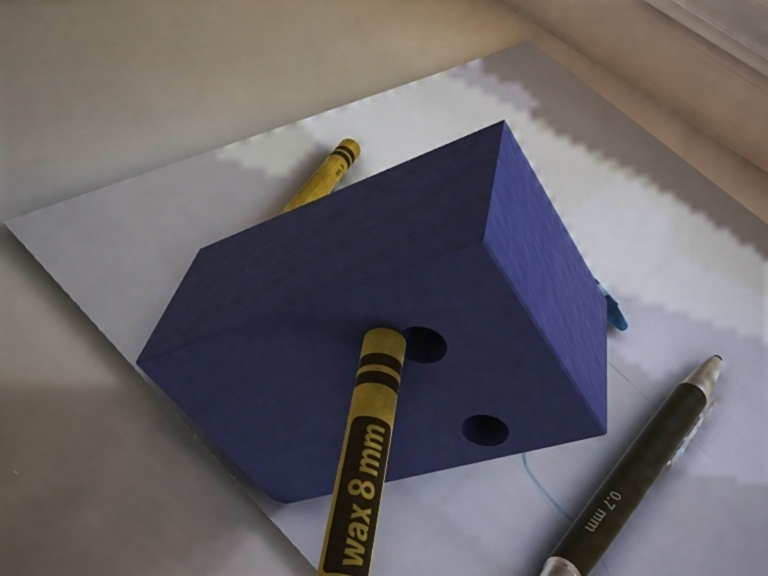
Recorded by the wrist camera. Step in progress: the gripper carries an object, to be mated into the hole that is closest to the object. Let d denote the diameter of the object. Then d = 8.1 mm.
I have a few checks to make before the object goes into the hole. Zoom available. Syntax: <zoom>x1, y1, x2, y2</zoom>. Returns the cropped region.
<zoom>310, 270, 500, 460</zoom>
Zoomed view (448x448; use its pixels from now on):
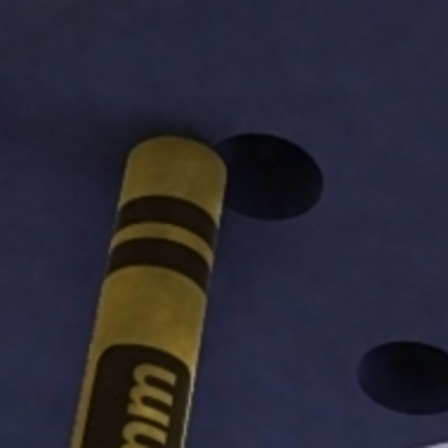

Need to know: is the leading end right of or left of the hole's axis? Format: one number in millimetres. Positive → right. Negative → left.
-7.0

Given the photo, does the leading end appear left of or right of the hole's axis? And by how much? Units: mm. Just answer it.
left, 7.0 mm

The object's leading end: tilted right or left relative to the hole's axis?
left

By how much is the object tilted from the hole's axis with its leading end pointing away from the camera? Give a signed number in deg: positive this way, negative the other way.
-7

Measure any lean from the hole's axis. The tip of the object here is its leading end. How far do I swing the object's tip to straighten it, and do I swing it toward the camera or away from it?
7°, away from the camera

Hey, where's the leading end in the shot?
[177, 164]

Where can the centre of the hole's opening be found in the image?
[262, 177]

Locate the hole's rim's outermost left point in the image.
[203, 162]

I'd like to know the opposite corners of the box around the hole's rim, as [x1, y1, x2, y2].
[202, 133, 323, 220]

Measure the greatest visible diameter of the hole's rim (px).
122 px

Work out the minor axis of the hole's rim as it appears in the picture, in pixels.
85 px

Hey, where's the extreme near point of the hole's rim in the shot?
[274, 135]

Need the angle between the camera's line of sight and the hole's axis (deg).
46°

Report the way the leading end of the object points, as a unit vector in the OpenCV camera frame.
[0.14, -0.75, 0.64]

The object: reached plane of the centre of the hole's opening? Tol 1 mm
yes

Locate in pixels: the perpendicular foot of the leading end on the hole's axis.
[261, 183]

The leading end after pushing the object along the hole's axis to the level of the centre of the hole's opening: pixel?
[179, 158]

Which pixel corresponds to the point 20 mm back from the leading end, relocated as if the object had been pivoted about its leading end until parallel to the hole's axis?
[126, 353]

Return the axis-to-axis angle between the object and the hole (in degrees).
8°
